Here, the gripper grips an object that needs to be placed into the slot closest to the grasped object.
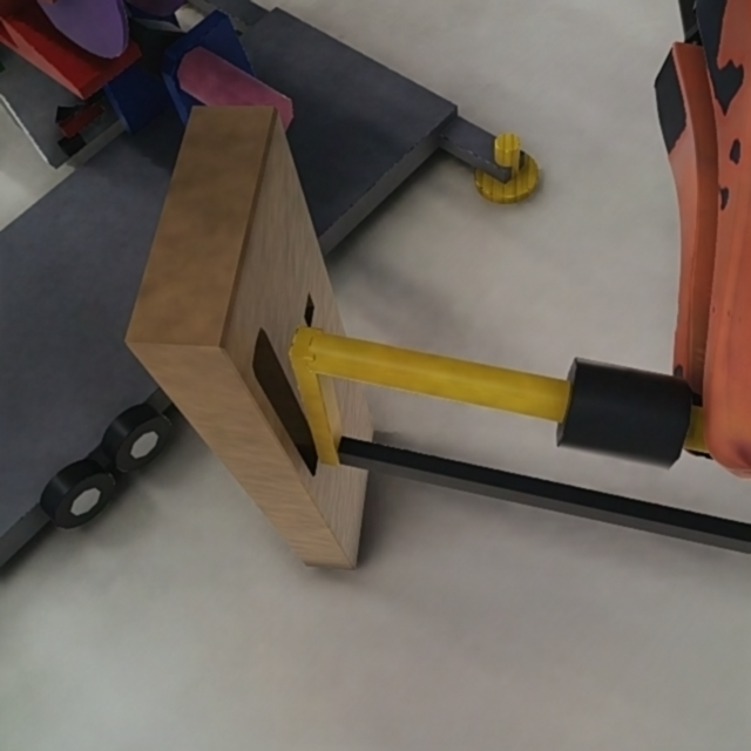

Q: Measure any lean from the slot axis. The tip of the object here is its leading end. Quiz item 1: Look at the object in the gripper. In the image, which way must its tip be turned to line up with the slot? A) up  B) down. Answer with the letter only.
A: B
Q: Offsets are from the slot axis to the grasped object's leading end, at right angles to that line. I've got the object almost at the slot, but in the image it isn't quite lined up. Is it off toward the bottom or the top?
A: top
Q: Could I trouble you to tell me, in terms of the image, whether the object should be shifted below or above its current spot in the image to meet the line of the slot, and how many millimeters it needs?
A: Below, 2 mm
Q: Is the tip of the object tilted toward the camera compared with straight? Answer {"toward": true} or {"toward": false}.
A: {"toward": true}
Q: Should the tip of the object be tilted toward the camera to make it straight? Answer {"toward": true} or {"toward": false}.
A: {"toward": false}
